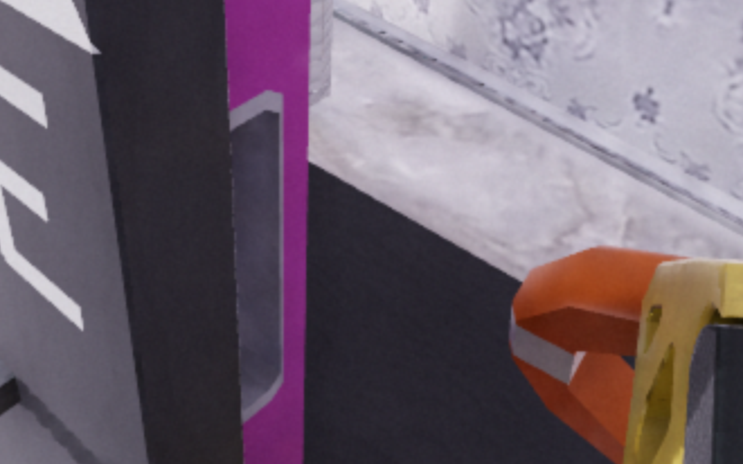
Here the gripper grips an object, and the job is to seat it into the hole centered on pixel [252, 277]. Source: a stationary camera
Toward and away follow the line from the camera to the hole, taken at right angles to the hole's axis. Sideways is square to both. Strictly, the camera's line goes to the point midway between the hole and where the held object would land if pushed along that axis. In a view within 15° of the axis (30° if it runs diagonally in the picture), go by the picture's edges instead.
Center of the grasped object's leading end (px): [519, 306]
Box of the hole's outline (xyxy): [214, 101, 280, 423]
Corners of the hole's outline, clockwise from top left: [214, 139], [279, 101], [280, 380], [229, 423]
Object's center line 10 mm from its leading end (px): [595, 345]
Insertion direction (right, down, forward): [-0.71, -0.38, 0.60]
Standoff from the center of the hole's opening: 23 mm
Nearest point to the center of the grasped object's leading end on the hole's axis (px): [404, 381]
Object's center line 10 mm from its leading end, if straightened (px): [591, 347]
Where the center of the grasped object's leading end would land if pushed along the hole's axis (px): [376, 224]
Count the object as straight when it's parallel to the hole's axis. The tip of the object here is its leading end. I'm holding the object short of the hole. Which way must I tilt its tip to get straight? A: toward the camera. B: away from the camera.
B
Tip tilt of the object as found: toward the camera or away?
As found, the tip is tilted 7° toward the camera.
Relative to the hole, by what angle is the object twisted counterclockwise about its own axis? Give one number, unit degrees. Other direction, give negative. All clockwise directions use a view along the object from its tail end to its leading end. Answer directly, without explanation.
19
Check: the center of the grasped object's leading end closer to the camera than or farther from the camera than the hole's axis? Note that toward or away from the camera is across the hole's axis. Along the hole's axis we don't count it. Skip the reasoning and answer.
Farther
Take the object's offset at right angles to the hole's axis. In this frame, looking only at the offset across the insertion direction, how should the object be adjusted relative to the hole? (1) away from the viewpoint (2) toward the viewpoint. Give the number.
2
